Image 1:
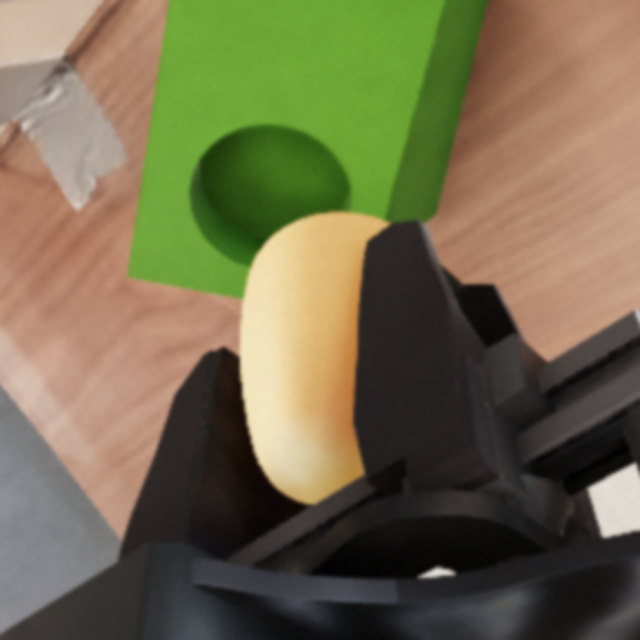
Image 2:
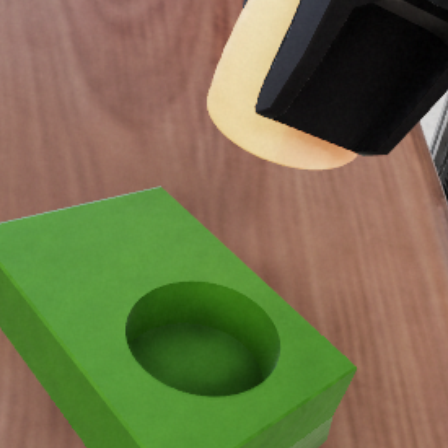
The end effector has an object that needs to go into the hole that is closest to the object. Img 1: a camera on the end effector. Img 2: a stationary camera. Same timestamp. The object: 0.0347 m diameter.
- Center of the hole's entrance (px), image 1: (271,199)
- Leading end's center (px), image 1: (347,295)
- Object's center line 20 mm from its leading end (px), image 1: (334,368)
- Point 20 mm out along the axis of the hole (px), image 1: (263,241)
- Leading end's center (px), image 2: (285,121)
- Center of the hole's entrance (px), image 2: (205,333)
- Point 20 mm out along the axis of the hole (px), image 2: (225,269)
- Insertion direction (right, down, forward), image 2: [-0.30, 0.79, 0.53]
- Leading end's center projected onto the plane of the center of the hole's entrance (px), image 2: (232,289)
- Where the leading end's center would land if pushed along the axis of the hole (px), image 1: (347,180)

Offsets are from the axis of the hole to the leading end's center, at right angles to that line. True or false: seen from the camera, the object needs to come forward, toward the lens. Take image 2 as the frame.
True

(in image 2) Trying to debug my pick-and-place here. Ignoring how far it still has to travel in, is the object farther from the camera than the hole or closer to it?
Farther

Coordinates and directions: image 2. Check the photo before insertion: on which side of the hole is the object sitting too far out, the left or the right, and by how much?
The right, 3.1 mm

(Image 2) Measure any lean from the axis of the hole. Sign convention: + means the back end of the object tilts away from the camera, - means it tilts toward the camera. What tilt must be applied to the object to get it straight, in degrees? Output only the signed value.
+7

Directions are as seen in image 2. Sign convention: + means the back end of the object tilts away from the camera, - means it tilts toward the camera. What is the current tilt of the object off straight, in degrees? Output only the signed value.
-7
